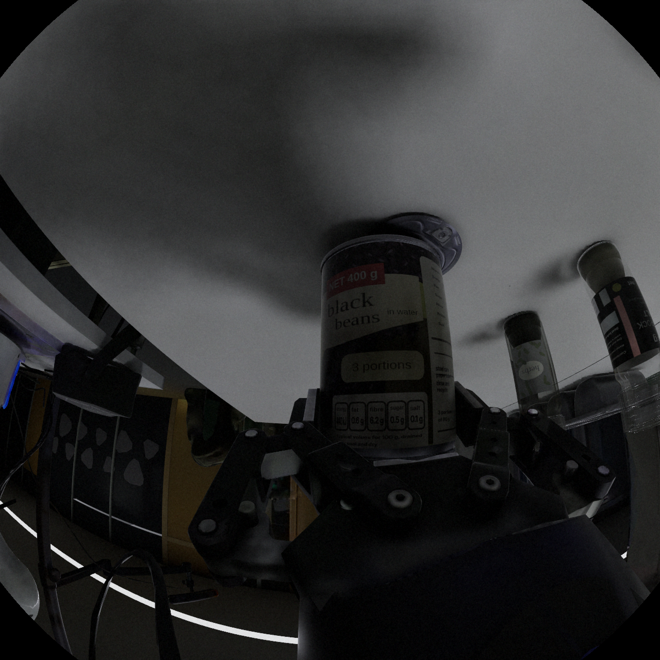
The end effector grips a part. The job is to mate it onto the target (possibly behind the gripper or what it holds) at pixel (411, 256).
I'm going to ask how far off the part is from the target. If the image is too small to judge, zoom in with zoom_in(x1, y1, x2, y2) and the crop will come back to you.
zoom_in(200, 200, 580, 580)
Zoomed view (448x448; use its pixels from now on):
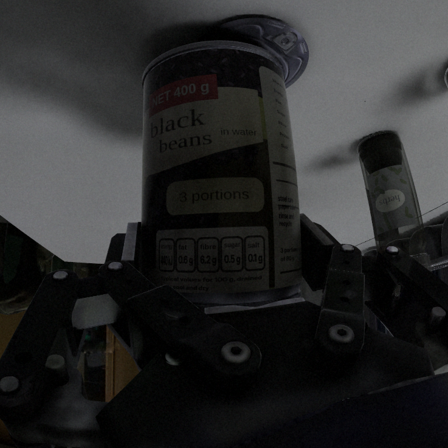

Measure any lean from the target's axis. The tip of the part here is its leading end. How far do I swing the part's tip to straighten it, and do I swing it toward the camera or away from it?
10°, away from the camera

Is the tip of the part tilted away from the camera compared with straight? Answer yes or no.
no

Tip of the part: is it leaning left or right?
Right.

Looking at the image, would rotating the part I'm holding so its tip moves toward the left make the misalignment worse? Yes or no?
No

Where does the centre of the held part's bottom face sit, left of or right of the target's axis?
Left

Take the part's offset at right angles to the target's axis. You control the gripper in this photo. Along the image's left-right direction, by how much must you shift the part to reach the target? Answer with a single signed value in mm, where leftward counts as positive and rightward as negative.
-19.7 mm
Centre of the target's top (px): (248,66)
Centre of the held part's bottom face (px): (213,81)
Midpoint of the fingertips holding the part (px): (214,232)
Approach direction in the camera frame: [0.01, -0.89, 0.45]
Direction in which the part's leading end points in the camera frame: [0.01, -0.96, 0.29]
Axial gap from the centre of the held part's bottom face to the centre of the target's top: 7.8 mm
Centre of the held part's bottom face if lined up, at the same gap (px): (250,77)
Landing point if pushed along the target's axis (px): (212,69)
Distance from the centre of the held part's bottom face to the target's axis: 19.7 mm
